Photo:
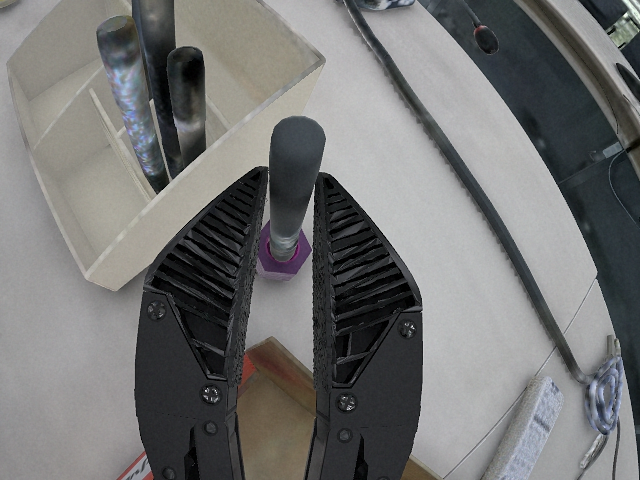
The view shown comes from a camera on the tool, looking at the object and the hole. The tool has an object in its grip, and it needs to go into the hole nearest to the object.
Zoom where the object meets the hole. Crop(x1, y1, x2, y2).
crop(240, 190, 340, 290)
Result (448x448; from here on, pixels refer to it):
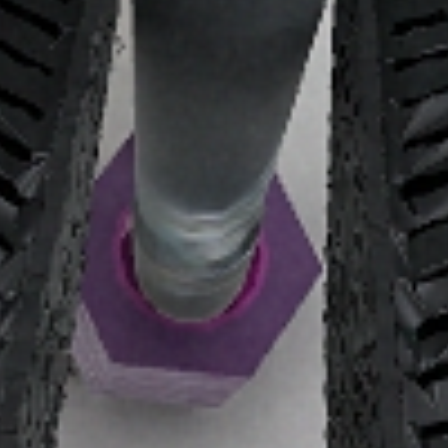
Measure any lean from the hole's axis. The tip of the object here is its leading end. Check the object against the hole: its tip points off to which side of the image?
Right
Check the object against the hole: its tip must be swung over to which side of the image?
Left
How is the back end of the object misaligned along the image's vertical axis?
Tilted down
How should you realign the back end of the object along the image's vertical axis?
Tilt it up
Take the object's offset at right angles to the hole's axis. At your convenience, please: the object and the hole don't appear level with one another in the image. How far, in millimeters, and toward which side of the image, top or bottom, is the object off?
Toward the bottom, 4.1 mm
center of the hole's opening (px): (191, 252)
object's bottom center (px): (189, 276)
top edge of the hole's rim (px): (193, 183)
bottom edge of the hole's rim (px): (188, 322)
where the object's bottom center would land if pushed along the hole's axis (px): (187, 278)
